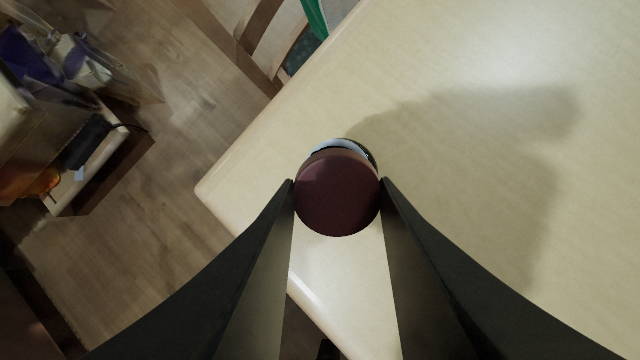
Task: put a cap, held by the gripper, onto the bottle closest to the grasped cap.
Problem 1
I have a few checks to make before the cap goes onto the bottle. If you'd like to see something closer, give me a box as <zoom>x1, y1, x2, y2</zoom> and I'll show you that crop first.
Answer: <zoom>230, 100, 420, 290</zoom>
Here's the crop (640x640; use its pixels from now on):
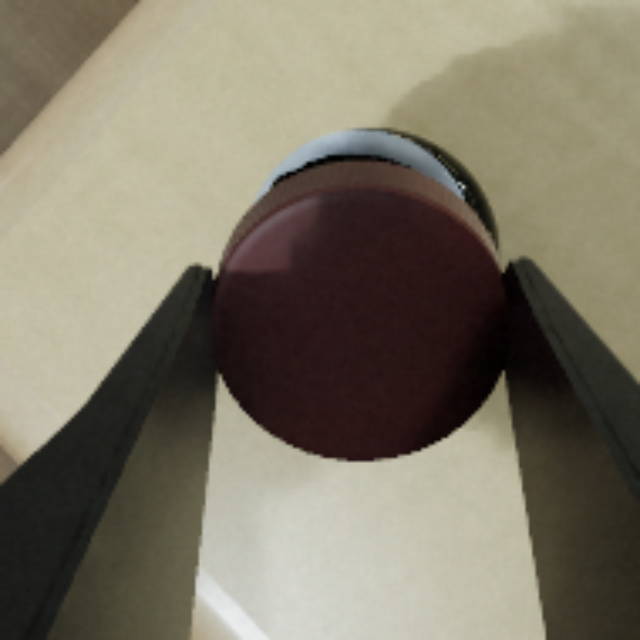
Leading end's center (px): (358, 299)
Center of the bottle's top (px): (356, 242)
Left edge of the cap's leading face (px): (217, 305)
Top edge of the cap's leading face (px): (358, 159)
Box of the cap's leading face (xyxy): [216, 159, 502, 423]
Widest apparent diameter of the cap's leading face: 287 px
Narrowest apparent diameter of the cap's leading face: 262 px
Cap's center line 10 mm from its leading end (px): (359, 329)
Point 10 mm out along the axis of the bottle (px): (349, 236)
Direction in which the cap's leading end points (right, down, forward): [0.05, -0.36, 0.93]
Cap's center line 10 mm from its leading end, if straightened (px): (350, 297)
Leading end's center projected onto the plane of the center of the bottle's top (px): (367, 301)
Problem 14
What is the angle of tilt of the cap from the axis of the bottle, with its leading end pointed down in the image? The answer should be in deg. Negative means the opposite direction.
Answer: -25
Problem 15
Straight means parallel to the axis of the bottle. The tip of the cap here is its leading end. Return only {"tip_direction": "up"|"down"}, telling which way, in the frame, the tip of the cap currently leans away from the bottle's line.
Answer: {"tip_direction": "up"}
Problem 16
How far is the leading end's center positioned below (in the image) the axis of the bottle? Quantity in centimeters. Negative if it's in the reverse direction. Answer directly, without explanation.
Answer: 0.93
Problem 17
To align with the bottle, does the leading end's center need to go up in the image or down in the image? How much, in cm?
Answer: Up, 0.93 cm
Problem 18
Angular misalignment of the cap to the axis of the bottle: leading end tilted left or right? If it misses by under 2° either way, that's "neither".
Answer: Left
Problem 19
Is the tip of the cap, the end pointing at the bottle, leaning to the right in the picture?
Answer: No
